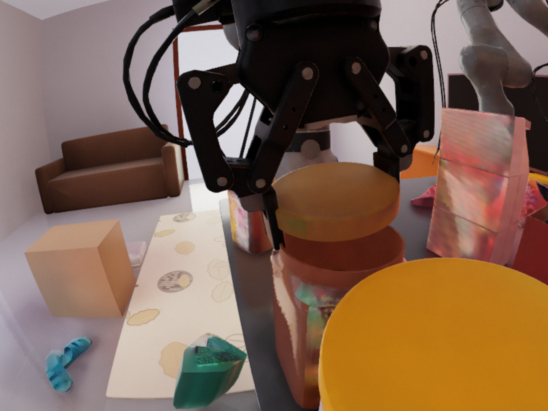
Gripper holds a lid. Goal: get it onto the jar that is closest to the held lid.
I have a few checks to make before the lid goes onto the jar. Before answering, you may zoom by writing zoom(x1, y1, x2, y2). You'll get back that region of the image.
zoom(190, 130, 460, 400)
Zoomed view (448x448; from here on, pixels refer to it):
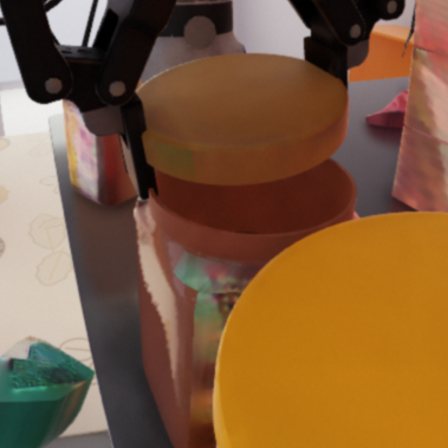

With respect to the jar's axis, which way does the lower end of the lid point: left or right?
right

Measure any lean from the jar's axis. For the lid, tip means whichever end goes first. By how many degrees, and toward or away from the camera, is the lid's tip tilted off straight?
9 degrees, away from the camera.

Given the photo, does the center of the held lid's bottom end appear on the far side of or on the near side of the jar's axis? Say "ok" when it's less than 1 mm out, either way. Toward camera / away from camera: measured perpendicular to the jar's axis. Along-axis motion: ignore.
far side

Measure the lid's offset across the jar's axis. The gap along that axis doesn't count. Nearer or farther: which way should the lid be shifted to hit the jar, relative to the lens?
Nearer

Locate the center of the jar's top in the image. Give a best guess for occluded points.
(253, 178)

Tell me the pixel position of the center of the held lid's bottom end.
(239, 120)

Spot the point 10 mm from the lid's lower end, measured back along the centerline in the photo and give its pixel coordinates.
(237, 95)

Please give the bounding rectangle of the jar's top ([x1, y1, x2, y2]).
[147, 139, 356, 236]

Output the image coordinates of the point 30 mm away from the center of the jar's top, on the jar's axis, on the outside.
(257, 96)

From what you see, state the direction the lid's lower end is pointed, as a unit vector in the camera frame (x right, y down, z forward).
[0.16, 0.87, 0.47]

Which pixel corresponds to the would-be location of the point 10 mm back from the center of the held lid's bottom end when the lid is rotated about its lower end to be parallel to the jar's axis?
(240, 94)

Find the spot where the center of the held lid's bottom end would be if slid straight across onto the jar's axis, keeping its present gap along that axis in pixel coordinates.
(255, 133)

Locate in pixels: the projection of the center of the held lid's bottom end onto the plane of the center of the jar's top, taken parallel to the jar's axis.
(237, 162)
